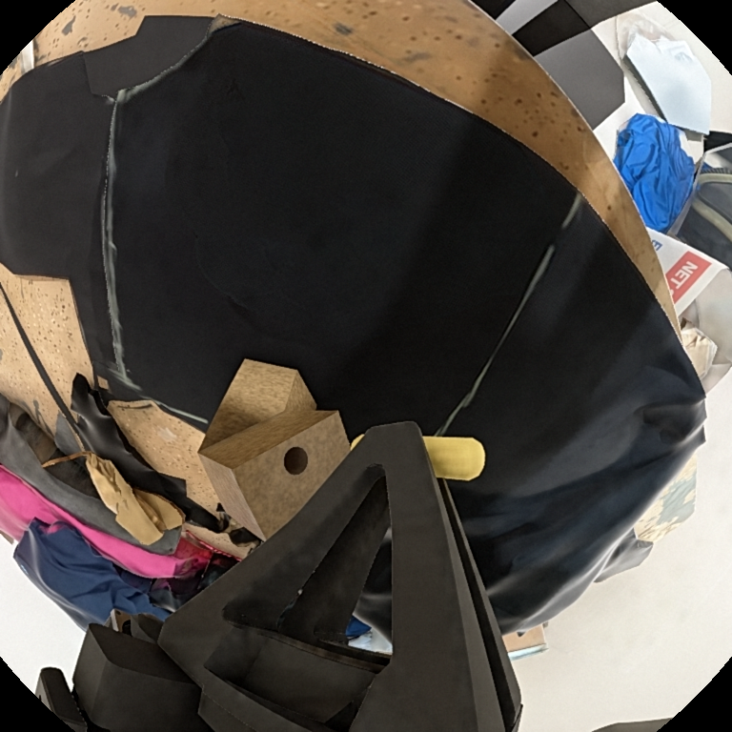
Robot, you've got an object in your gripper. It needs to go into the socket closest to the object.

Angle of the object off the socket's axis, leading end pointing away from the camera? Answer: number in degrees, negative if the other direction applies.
-7
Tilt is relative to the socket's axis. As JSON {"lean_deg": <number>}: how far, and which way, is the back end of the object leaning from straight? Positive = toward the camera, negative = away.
{"lean_deg": -7}
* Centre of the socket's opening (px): [296, 460]
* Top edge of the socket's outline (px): [298, 446]
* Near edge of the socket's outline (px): [283, 458]
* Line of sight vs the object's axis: 51°
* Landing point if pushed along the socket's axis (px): [298, 441]
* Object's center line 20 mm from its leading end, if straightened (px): [408, 454]
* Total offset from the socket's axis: 7.5 mm
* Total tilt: 7°
